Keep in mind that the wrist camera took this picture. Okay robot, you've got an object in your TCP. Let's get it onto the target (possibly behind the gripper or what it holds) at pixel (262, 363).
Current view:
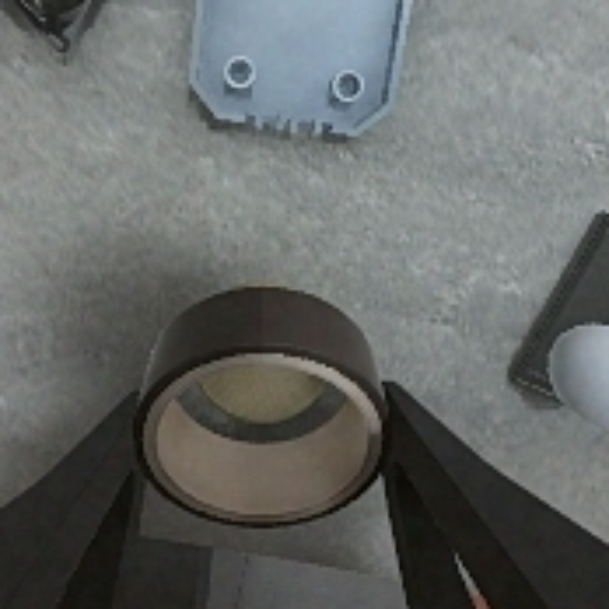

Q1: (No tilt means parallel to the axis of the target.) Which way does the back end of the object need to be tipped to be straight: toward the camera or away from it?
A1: The back end needs to be tipped toward the camera.

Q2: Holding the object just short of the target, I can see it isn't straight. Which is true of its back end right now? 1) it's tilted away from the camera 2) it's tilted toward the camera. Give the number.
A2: 1

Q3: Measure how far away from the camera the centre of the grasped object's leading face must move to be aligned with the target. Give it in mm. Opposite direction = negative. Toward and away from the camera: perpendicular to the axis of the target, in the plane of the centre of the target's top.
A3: 0

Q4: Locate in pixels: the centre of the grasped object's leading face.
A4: [262, 379]

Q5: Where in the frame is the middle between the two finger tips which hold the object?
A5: [262, 408]

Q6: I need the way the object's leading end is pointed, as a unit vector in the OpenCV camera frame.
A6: [-0.01, -0.42, 0.91]

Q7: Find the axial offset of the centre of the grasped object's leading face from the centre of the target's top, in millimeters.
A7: 8 mm

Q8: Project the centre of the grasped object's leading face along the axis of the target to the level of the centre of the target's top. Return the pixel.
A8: [261, 361]

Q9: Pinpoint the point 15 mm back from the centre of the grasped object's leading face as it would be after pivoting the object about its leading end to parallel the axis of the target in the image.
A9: [263, 422]
